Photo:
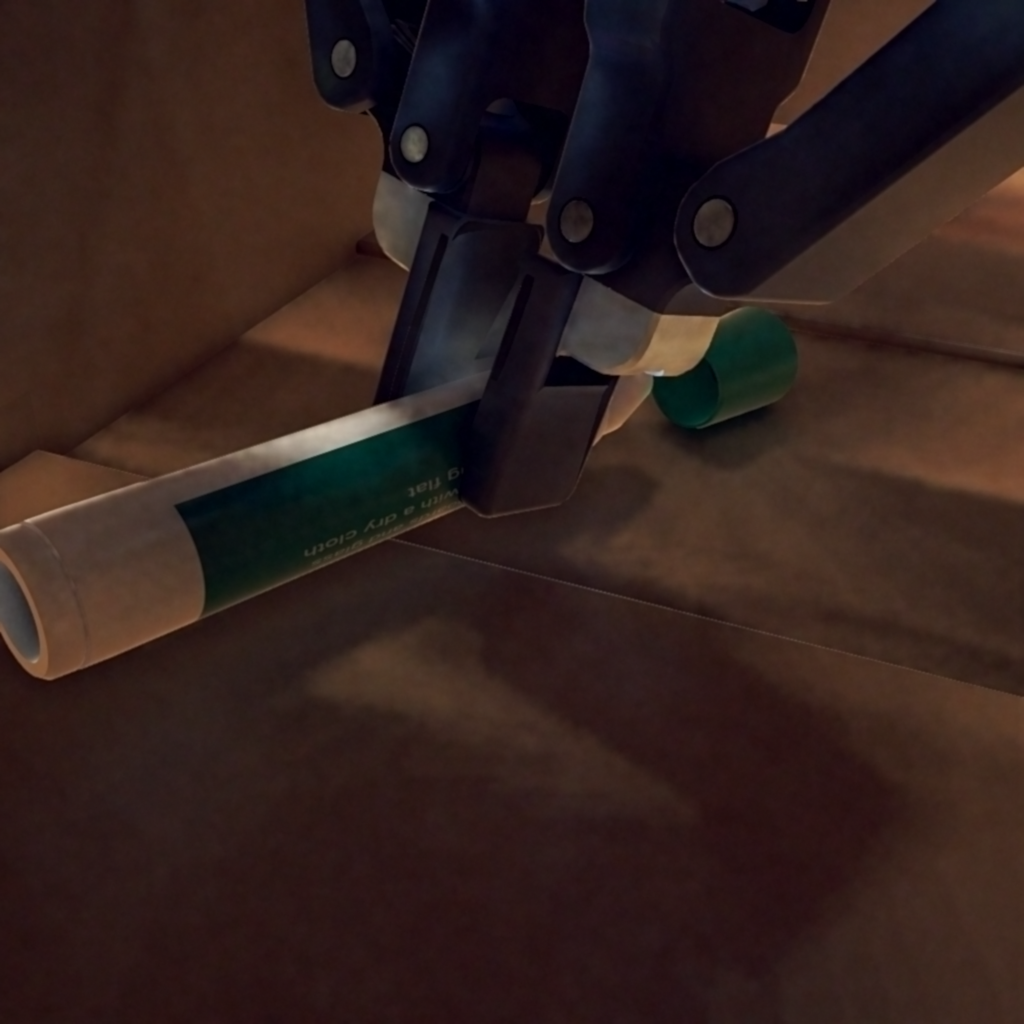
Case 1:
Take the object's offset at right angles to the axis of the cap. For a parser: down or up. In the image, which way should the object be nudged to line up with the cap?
down
